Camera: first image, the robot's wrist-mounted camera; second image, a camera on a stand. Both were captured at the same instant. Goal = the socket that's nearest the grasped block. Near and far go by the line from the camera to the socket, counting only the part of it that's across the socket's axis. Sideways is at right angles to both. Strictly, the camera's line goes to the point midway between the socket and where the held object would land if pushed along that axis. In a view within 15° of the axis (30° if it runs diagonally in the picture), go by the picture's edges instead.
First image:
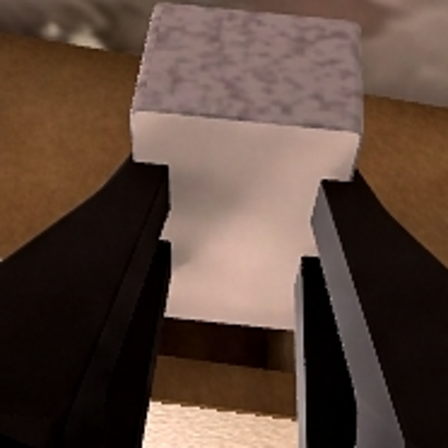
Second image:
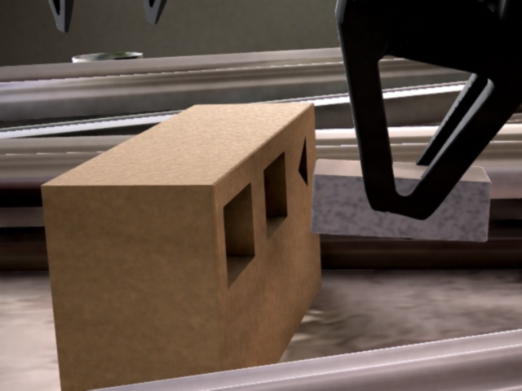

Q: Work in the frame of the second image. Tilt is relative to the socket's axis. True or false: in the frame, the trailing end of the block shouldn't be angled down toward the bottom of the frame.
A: True
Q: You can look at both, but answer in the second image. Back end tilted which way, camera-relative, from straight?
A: Away from the camera.
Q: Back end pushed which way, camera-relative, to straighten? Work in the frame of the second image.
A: Toward the camera.
